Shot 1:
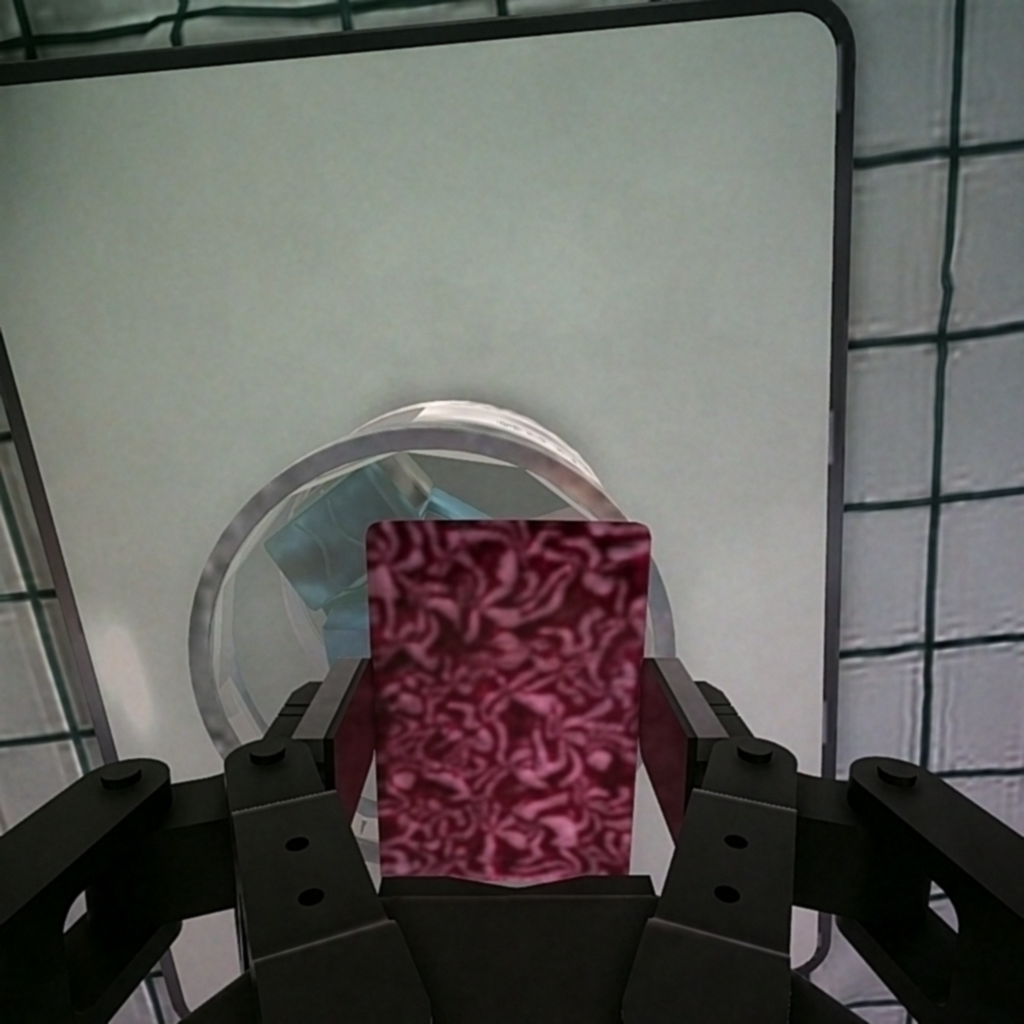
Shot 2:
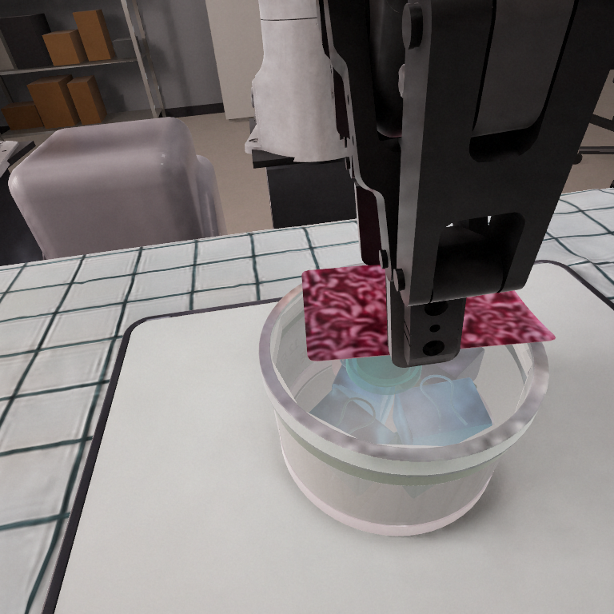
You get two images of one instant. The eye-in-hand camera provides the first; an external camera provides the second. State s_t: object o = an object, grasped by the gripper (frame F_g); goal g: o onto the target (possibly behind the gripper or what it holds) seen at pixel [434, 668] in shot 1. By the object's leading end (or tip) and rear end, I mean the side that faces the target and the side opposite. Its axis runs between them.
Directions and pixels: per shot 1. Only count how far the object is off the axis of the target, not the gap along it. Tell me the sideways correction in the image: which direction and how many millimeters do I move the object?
Left, 15.3 mm

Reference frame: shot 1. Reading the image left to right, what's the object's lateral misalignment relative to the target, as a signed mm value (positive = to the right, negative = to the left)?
+15.3 mm

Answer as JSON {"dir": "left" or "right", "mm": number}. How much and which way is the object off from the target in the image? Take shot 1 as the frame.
{"dir": "right", "mm": 15.3}

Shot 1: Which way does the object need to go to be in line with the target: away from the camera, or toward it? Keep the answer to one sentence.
It needs to go toward the camera.
